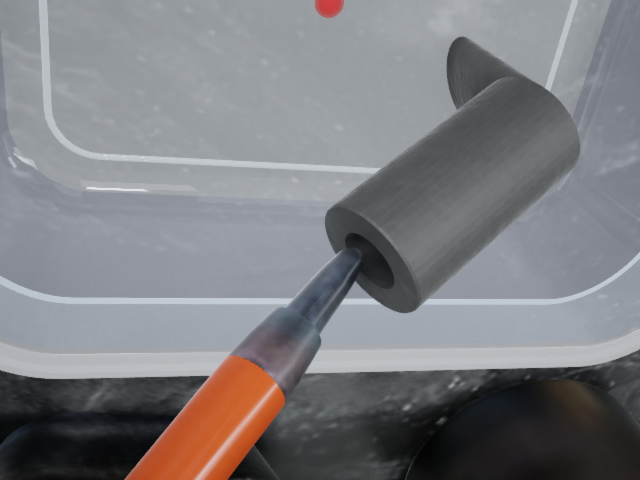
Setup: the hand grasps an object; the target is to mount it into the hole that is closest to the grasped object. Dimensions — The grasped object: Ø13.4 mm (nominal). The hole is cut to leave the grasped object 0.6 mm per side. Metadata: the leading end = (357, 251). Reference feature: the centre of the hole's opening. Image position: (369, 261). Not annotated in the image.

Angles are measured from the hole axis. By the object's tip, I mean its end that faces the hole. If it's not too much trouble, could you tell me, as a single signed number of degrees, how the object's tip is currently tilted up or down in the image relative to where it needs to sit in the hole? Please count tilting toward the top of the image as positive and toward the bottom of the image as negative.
+10°

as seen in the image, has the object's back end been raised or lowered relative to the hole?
it's been lowered.

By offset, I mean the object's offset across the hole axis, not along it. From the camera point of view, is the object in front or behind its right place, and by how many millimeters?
In front, 1.5 mm

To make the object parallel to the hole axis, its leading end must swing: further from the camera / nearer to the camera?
nearer
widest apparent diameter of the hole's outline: 69 px
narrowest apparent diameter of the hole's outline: 27 px
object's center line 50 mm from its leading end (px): (205, 443)
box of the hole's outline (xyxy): [345, 232, 394, 288]
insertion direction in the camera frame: [0.73, -0.58, 0.36]
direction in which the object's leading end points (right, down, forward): [0.53, -0.63, 0.57]
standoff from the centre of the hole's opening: 1.3 mm
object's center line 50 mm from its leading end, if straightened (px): (159, 412)
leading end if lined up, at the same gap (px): (364, 264)
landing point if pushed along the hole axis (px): (361, 248)
